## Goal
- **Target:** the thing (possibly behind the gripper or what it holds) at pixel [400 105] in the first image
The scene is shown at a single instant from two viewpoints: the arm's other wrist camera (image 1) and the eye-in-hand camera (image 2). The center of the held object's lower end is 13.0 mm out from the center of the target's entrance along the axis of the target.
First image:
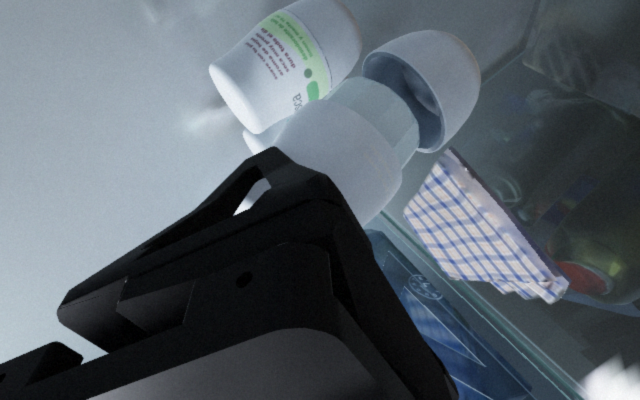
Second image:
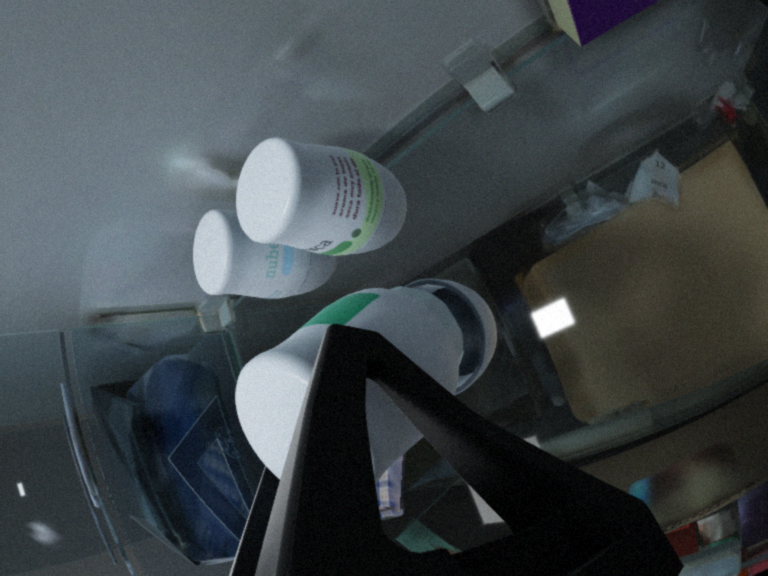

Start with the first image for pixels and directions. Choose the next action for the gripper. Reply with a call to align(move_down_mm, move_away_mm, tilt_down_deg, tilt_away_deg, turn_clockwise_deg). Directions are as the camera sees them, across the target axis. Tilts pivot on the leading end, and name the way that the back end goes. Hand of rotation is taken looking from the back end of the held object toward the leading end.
align(1.4, -2.3, -10, 10, 0)
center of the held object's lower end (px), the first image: (375, 120)
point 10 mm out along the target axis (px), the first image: (384, 117)
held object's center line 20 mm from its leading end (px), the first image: (349, 149)
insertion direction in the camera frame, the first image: [0.77, -0.60, 0.19]
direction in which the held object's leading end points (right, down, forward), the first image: [0.62, -0.71, 0.34]
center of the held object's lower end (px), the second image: (409, 340)
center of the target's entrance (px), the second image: (429, 339)
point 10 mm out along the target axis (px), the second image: (417, 343)
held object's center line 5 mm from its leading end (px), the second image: (404, 345)
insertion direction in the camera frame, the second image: [0.60, -0.04, 0.80]
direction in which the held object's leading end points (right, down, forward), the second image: [0.46, -0.23, 0.86]
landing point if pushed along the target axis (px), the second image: (425, 335)
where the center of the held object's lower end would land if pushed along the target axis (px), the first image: (396, 104)

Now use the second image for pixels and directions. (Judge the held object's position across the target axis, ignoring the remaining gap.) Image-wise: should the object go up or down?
Down

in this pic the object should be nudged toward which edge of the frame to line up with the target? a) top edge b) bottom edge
b
